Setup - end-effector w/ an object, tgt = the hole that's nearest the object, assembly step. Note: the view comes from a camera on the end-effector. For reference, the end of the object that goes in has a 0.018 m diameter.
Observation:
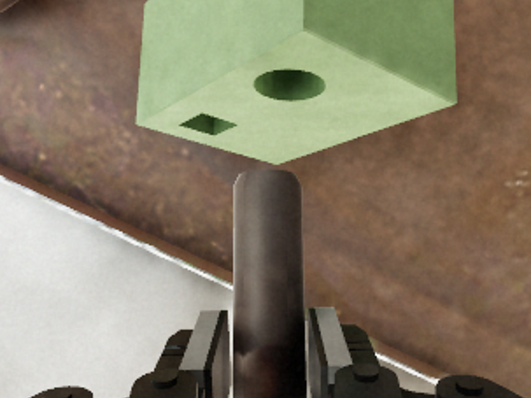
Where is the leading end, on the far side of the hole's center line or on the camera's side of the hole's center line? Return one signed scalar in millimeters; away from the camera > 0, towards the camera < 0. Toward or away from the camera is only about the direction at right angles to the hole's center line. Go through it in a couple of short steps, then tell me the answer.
Leading end at [267, 175], hole at [289, 86]
Gap along the axis ≈ 30.0 mm
Pushed straight in, it lands at [270, 68]
Its miss has a component of 16.6 px towards the camera
Scale that way ≈ 1.61 px/mm
Offset = 16.6 / 1.61 = 10.3 mm
So: -10.3
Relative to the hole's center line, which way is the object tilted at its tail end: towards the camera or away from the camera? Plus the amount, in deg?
5 degrees away
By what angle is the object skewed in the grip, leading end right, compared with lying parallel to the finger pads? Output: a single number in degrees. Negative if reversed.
+1
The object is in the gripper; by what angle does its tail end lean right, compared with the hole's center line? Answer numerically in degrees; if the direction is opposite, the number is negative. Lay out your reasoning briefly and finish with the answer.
Leading end at [267, 175]
50 mm back along its center line: [269, 370]
If it were straight, that would be at [261, 371]
The difference has a component of 7.2 px right
At about 4.02 px/mm, that's 7.2 / 4.02 = 1.8 mm
Its tail end leans asin(1.8 / 50) = 2° that way, so its leading end points left
So: +2
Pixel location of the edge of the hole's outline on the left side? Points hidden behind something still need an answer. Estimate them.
[252, 84]
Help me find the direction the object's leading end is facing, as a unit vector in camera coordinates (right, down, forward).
[-0.01, -0.99, 0.11]
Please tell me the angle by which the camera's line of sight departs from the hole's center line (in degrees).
65
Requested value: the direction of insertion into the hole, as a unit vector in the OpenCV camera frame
[0.02, -0.98, 0.19]
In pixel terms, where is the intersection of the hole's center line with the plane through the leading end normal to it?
[287, 186]
